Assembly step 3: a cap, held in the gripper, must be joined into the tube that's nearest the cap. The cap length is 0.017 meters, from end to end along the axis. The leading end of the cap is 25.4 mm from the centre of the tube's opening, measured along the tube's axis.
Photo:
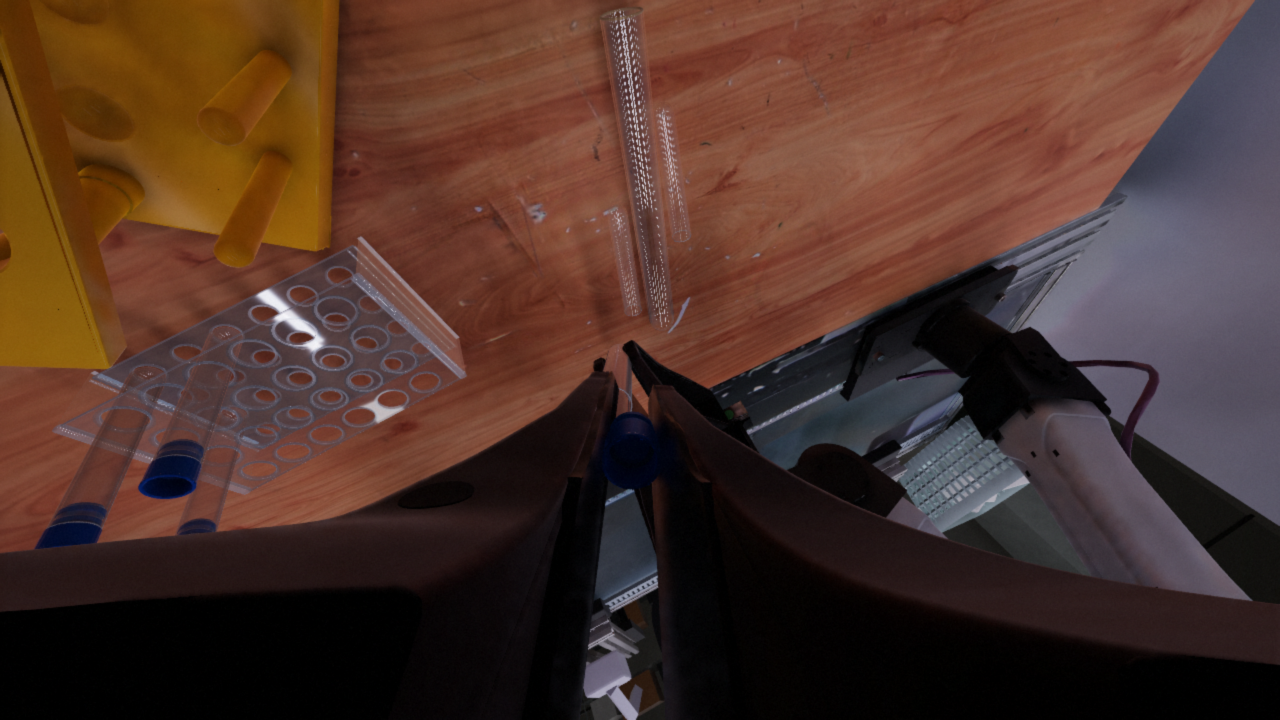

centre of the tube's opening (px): (612, 405)
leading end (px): (631, 430)
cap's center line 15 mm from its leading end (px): (631, 458)
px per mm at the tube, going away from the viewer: 3.1
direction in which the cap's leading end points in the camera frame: [-0.02, -0.24, 0.97]
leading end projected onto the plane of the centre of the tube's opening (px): (631, 397)
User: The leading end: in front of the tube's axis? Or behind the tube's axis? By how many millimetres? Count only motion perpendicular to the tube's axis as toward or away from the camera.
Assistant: in front, 3.0 mm
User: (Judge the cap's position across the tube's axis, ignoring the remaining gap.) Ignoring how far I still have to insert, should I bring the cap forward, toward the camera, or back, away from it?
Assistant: I should bring it back.
